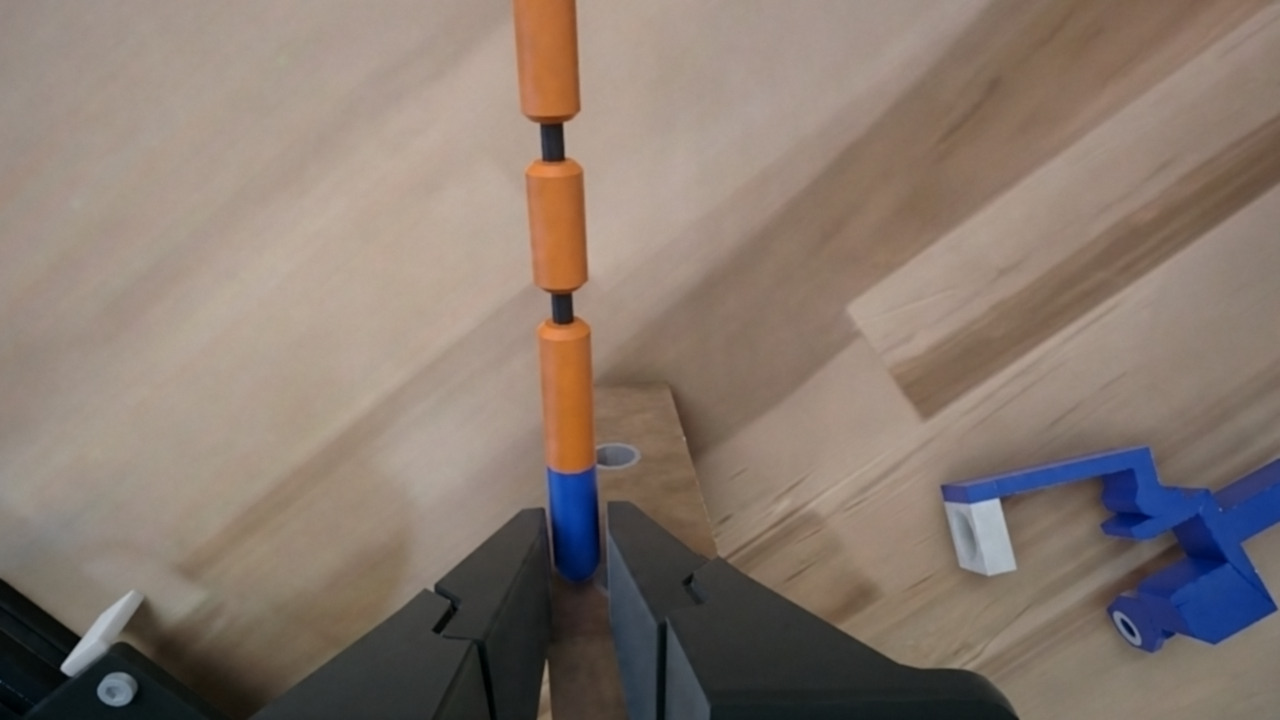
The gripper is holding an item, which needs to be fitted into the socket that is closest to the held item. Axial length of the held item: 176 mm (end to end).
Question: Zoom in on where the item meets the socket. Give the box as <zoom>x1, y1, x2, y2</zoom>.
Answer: <zoom>480, 390, 770, 680</zoom>
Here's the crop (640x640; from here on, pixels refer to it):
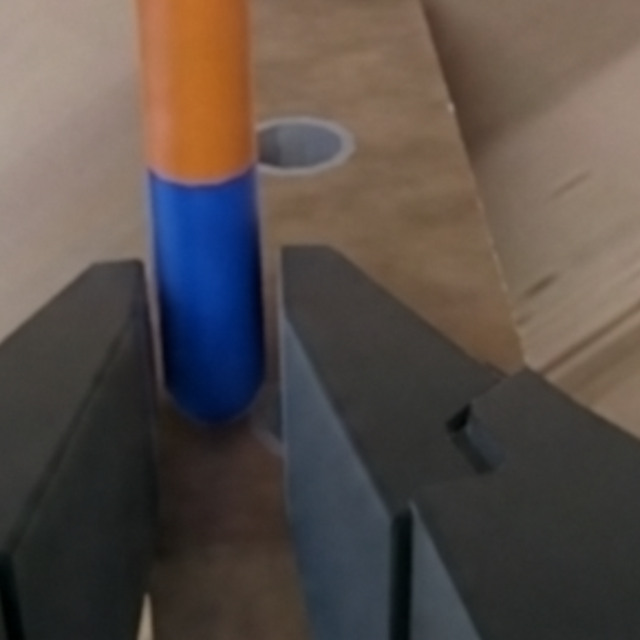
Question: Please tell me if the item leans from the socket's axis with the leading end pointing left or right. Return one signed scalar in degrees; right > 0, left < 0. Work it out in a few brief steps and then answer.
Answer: Leading end at [217, 413]
20 mm back along its center line: [204, 199]
If it were straight, that would be at [204, 189]
The difference has a component of 0.2 px right
At about 13.5 px/mm, that's 0.2 / 13.5 = 0.0 mm
Its tail end leans asin(0.0 / 20) = 0° that way
So: 0
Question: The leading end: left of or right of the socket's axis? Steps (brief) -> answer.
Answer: Leading end at [217, 413], socket at [327, 414]
Gap along the axis ≈ 0.8 mm
Pushed straight in, it lands at [217, 422]
Its miss has a component of 109.7 px left
Scale that way ≈ 12.7 px/mm
Offset = 109.7 / 12.7 = 8.6 mm
So: left
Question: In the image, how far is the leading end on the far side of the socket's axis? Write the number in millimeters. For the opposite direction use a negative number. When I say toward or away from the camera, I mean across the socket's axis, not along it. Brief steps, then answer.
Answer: Leading end at [217, 413], socket at [327, 414]
Gap along the axis ≈ 0.8 mm
Pushed straight in, it lands at [217, 422]
Its miss has a component of 0.9 px toward the camera
Scale that way ≈ 7.65 px/mm
Offset = 0.9 / 7.65 = 0.1 mm
So: -0.1
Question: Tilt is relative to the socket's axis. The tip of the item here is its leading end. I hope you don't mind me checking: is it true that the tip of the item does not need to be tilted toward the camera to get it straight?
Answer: No
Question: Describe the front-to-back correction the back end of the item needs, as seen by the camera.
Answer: Leaning away from the camera
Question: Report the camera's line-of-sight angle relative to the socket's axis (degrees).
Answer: 54
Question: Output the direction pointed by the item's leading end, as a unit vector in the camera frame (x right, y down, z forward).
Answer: [0.02, 0.90, 0.44]
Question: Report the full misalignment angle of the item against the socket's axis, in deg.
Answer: 4
